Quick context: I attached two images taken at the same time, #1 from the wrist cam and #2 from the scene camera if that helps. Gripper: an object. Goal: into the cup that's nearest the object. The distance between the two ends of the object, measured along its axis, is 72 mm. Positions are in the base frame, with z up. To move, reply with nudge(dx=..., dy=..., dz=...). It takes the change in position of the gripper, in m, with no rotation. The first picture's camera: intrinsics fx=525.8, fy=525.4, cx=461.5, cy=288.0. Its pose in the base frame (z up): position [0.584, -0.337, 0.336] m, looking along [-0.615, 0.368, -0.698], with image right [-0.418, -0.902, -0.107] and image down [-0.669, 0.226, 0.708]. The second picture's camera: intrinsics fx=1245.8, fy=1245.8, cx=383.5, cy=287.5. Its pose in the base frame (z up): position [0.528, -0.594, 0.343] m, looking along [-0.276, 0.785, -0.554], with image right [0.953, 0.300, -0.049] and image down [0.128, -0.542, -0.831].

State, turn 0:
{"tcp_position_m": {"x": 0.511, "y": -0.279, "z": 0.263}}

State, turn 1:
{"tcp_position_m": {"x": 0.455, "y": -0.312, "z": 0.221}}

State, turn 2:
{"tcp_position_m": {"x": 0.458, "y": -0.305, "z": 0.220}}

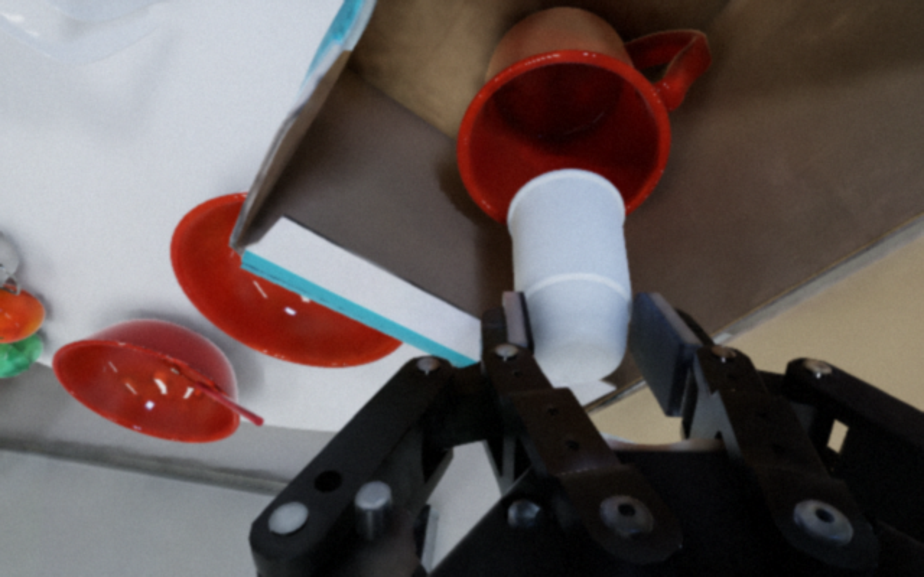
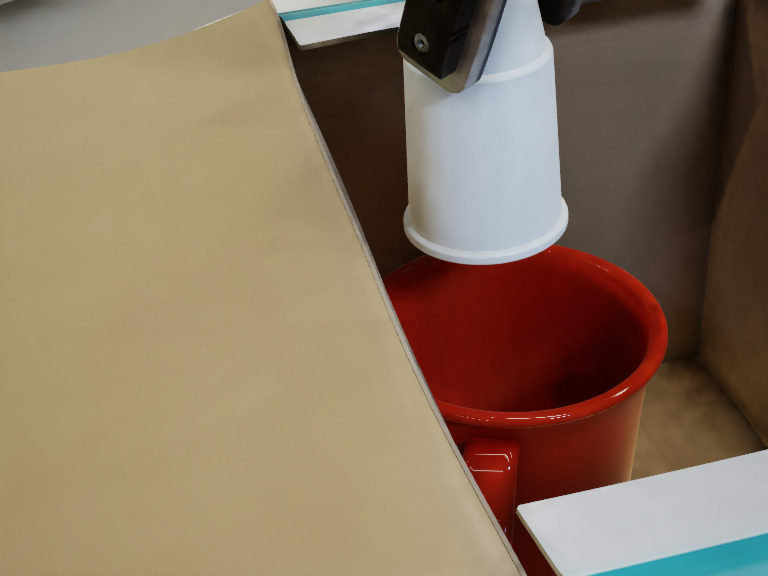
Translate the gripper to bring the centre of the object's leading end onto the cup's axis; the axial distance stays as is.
nudge(dx=0.007, dy=-0.001, dz=0.000)
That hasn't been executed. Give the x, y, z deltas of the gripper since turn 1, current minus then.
{"x": 0.003, "y": 0.007, "z": -0.001}
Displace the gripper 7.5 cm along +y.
nudge(dx=0.000, dy=0.075, dz=0.000)
